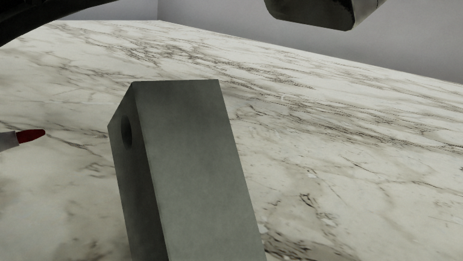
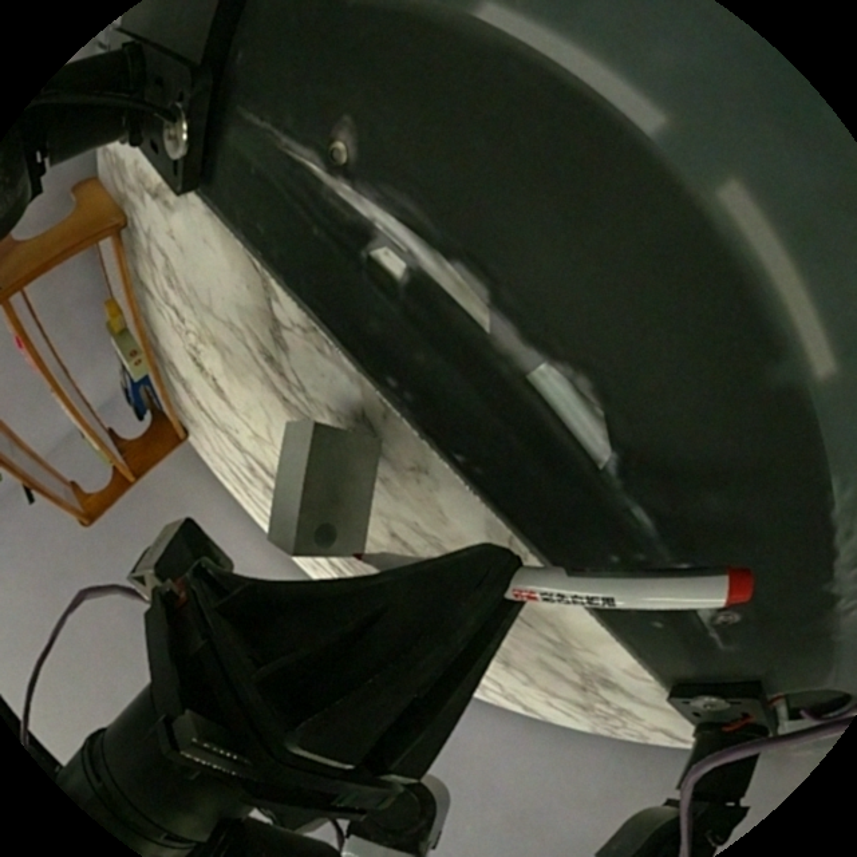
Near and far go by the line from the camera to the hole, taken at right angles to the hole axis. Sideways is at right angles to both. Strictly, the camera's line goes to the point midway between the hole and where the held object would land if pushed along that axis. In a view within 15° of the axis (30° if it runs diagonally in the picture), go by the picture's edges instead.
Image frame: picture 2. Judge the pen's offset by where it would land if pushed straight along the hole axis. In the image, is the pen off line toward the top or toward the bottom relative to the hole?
Toward the bottom
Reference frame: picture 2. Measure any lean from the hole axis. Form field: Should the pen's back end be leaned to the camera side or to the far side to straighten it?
The back end should be leaned 5° to the camera side.
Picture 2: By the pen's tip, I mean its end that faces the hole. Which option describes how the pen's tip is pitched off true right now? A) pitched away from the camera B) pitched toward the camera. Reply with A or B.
B
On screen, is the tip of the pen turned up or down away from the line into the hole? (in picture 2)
down
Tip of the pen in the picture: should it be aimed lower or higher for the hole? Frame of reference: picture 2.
higher
